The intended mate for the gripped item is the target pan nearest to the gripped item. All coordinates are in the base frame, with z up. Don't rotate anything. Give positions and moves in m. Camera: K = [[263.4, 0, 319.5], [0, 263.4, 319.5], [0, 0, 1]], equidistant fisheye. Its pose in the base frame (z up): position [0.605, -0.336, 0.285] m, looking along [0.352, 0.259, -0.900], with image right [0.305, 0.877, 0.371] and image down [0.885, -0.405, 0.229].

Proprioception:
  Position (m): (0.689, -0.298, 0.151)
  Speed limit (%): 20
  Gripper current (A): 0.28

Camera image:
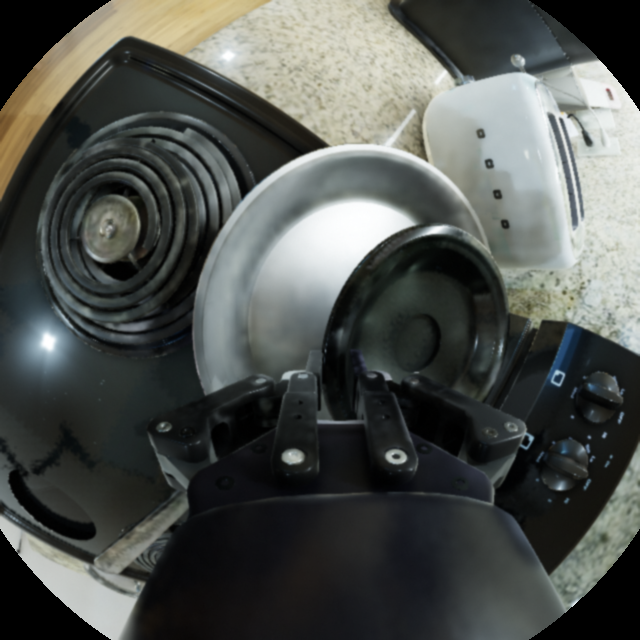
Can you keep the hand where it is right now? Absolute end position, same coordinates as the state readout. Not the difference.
(0.689, -0.298, 0.151)
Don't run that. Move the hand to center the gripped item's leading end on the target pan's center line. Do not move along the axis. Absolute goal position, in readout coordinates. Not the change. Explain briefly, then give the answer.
Now at (0.689, -0.298, 0.151)
Move by (-0.011, -0.011, 0.000)
x: 0.689 - 0.011 = 0.678
y: -0.298 - 0.011 = -0.309
z: 0.151 + 0.000 = 0.151
Final answer: (0.678, -0.309, 0.151)
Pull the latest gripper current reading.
0.28 A
